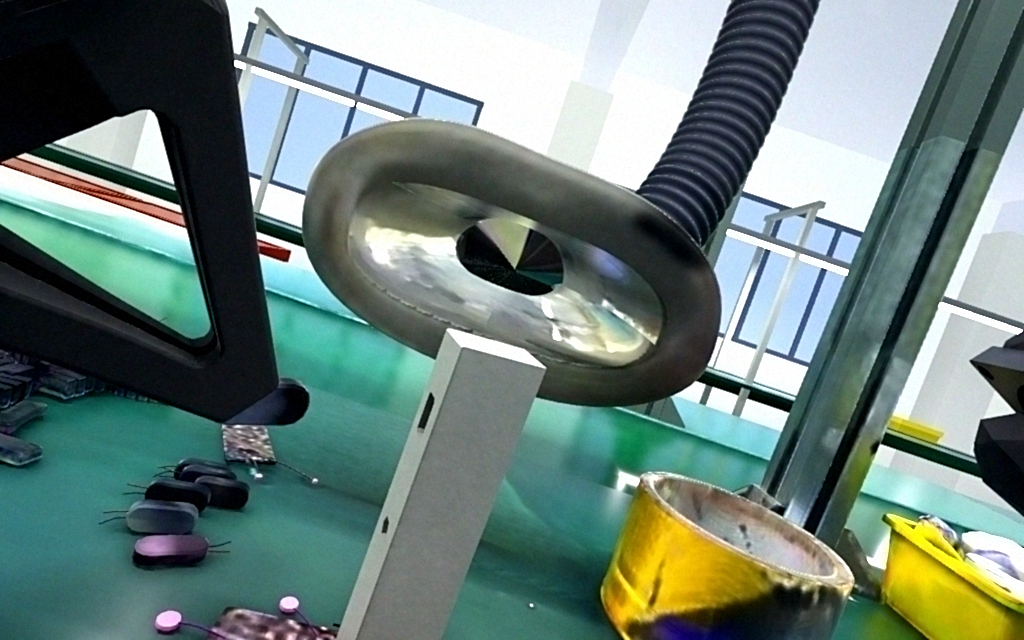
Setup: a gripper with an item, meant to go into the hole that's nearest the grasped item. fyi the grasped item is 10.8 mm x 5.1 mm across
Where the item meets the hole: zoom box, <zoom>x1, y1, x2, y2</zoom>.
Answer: <zoom>230, 290, 530, 590</zoom>
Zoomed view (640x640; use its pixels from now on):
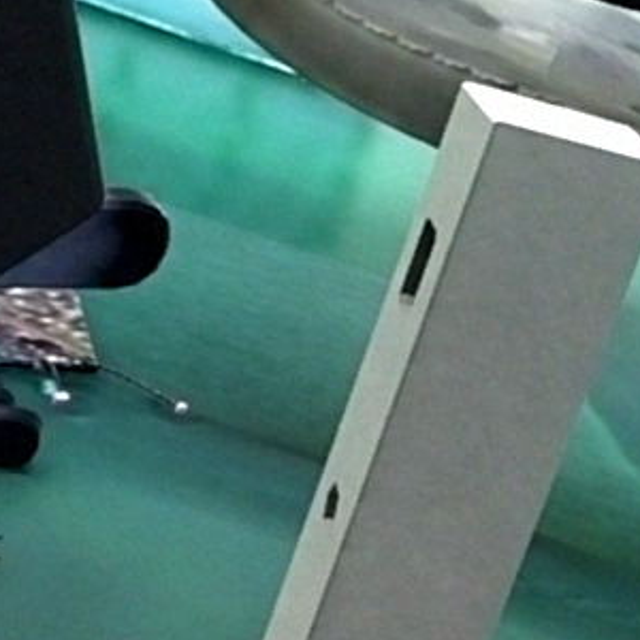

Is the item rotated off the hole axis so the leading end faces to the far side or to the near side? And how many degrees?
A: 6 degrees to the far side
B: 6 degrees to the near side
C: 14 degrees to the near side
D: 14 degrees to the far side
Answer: D

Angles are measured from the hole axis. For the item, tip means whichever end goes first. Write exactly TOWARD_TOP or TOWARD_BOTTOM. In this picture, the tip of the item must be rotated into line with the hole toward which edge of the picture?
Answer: TOWARD_BOTTOM

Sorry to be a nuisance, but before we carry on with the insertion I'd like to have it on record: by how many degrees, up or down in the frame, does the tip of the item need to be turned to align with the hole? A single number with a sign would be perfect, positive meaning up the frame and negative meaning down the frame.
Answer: -8°

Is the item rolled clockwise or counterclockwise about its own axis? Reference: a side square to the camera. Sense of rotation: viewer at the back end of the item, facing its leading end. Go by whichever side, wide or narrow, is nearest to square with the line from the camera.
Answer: Clockwise

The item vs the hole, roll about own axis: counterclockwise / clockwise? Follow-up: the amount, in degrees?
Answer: 0 degrees

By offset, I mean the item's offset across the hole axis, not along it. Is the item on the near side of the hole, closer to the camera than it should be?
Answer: No
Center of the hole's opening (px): [417, 267]
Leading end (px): [163, 240]
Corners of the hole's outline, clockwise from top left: [427, 214], [438, 234], [406, 322], [396, 299]
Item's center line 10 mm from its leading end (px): [71, 236]
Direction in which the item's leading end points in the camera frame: [0.75, 0.14, 0.64]
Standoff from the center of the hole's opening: 29.5 mm
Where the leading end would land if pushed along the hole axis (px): [407, 287]
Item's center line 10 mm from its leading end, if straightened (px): [70, 222]
